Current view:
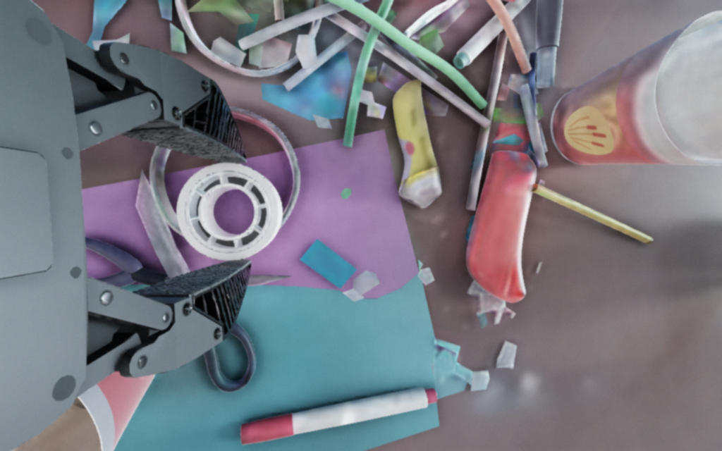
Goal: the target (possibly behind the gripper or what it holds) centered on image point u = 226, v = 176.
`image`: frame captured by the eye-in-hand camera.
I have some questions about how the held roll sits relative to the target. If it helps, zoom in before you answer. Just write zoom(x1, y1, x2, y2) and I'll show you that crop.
zoom(110, 80, 420, 390)
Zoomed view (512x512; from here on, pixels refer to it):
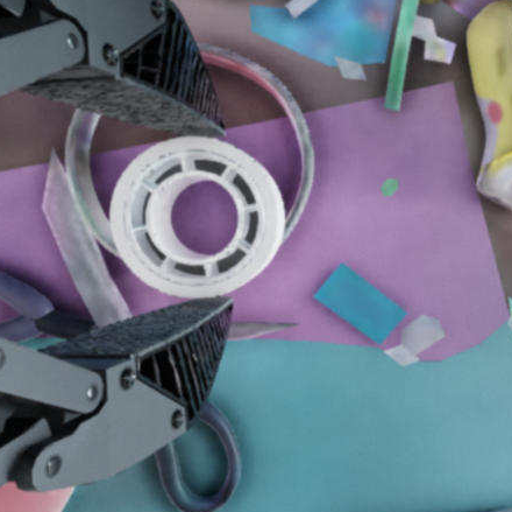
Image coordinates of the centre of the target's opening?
(192, 159)
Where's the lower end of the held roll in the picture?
(210, 217)
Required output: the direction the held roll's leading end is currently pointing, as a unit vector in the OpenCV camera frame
[-0.13, -0.04, 0.99]
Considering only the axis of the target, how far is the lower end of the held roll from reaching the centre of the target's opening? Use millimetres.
Can't tell exactly when looking along the axis: probably 0 to 16 mm. A side view would settle it.
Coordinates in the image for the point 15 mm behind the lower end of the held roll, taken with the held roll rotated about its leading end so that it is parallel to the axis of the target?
(202, 217)
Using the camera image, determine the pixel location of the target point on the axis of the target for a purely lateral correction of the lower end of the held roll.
(187, 156)
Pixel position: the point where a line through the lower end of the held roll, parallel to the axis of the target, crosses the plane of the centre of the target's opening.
(214, 217)
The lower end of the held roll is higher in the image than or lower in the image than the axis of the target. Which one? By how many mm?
21 mm lower
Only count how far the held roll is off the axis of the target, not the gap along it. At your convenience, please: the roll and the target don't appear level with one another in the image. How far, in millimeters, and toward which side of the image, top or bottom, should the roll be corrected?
Toward the top, 21 mm
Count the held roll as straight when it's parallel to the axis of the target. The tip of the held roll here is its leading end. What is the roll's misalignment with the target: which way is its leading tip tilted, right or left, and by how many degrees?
Right, 3 degrees
